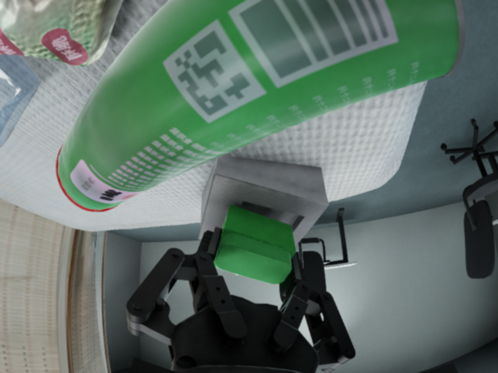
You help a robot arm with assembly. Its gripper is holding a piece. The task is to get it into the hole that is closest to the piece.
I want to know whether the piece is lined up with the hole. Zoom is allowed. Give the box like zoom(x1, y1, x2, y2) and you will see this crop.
zoom(160, 140, 340, 320)
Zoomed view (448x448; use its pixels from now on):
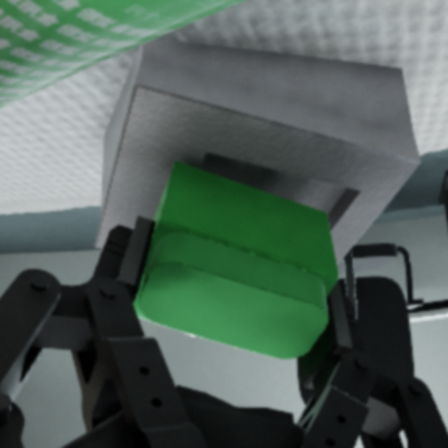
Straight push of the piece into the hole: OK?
No. Tilt the piece's tail end 18.0° away from the camera, pivoting on its leading end. Roll it 2.1° counterclockwise, as seen from its tail end. Move the piece 13 mm right. Then slide it straight in.
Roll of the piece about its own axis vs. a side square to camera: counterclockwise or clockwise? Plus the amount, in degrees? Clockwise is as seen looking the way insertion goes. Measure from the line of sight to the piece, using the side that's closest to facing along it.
Clockwise, 17.0°
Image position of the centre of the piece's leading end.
(225, 246)
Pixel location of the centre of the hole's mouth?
(259, 218)
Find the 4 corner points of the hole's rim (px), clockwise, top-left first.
(206, 151), (360, 191), (300, 270), (168, 241)
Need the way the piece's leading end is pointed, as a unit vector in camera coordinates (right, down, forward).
[0.05, -0.40, 0.92]
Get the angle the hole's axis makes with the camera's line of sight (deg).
52.0°
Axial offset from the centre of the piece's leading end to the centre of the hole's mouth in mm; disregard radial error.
14 mm
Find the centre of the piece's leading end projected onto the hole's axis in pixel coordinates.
(258, 246)
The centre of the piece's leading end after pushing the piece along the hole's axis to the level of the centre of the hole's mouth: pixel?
(227, 218)
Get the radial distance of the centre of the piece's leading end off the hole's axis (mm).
13 mm
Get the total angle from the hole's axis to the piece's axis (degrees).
18.0°
